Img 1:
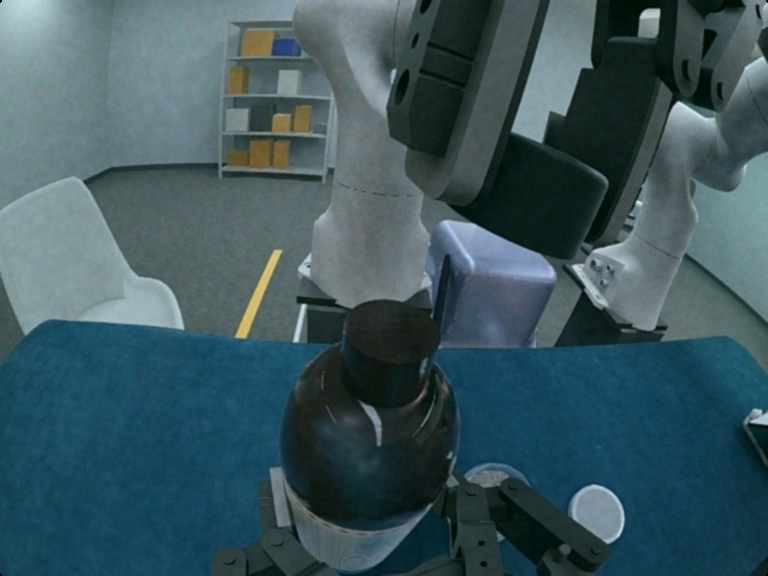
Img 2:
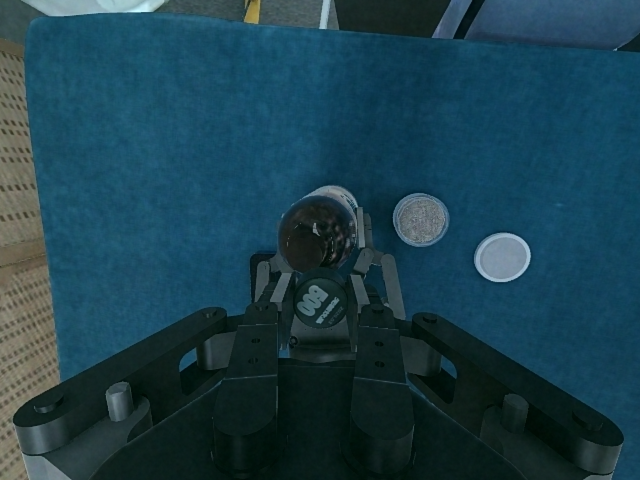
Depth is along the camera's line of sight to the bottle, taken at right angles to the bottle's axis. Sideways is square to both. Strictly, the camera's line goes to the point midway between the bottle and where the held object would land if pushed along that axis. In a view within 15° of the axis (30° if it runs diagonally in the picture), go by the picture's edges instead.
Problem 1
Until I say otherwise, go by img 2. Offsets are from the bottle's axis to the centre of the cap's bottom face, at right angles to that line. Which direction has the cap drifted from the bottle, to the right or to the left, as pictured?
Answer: It has drifted to the right.

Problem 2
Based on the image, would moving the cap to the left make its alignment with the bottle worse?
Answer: No

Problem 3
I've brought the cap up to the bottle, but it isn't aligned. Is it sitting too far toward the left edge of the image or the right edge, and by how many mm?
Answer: The right edge, 18 mm

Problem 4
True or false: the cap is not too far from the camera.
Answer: False

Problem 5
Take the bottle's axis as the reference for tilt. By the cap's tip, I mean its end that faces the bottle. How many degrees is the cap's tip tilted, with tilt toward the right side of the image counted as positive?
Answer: -6°

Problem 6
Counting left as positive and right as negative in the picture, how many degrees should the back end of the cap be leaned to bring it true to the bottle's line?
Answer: 6°
